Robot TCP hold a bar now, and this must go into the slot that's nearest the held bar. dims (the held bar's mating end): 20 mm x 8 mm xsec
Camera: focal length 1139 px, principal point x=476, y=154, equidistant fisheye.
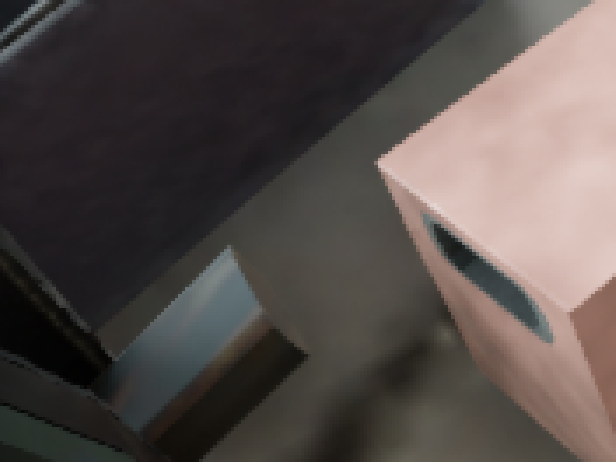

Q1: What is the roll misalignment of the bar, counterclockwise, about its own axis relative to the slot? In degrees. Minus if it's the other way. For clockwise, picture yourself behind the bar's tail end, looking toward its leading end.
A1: 6

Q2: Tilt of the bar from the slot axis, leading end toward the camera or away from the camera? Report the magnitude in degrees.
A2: toward, 14°

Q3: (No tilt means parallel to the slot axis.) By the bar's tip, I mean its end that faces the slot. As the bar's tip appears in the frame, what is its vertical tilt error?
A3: Tip tilted up

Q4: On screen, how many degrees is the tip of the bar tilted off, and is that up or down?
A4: 6°, up

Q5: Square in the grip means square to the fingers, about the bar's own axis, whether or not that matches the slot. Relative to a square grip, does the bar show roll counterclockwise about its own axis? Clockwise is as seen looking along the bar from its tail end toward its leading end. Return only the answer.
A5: yes

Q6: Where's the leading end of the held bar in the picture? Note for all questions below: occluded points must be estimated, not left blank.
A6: x=269, y=298

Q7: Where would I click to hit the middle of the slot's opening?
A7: x=485, y=276

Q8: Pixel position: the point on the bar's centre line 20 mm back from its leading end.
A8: x=151, y=411

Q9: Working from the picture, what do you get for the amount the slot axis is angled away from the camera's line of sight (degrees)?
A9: 76°

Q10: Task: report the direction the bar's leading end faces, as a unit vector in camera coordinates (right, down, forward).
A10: [0.72, -0.69, 0.06]

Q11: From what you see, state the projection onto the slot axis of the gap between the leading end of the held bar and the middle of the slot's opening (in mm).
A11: 21.8 mm

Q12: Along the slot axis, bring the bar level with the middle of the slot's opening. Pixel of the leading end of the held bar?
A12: x=413, y=188
